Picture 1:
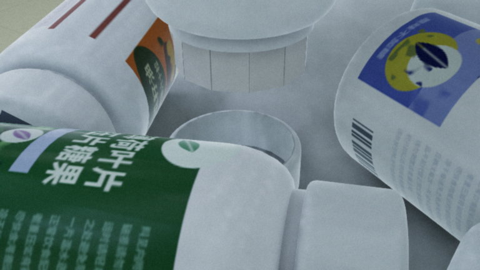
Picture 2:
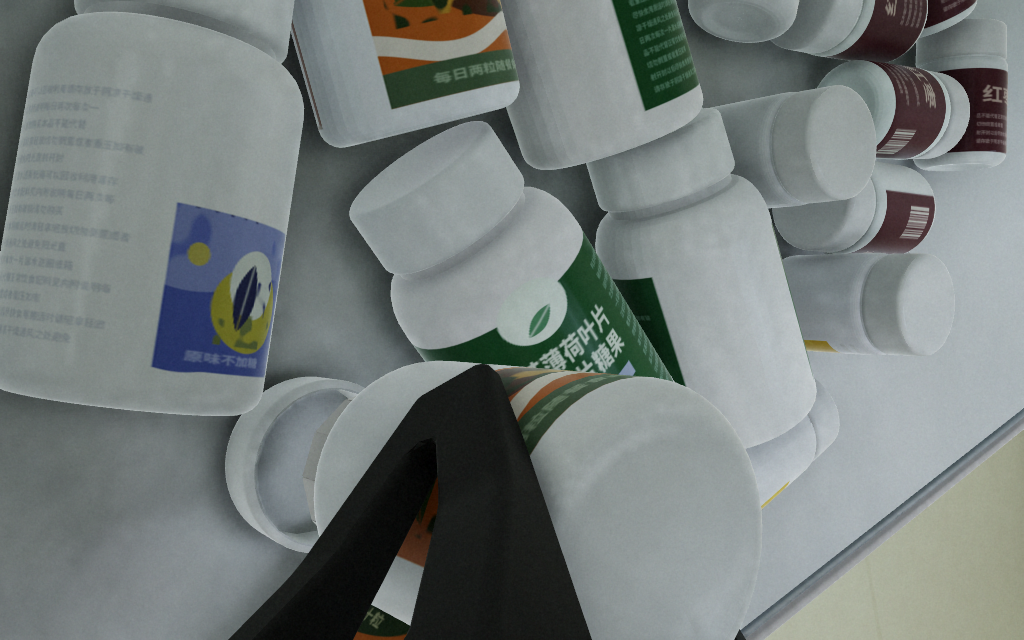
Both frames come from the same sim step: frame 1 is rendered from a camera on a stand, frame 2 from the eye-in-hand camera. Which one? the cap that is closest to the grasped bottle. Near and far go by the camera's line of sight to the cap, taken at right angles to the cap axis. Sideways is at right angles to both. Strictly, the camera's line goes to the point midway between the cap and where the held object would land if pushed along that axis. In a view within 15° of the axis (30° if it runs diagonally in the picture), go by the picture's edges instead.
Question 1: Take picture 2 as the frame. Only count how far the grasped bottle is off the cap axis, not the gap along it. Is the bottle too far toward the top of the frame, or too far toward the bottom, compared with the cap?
Too far toward the top
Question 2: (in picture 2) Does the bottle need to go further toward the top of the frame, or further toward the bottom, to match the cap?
Further toward the bottom
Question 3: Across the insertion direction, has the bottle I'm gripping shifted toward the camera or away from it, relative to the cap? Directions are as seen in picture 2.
It has shifted toward the camera.
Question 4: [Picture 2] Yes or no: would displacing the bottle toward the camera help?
No
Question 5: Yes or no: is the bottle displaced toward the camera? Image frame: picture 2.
Yes
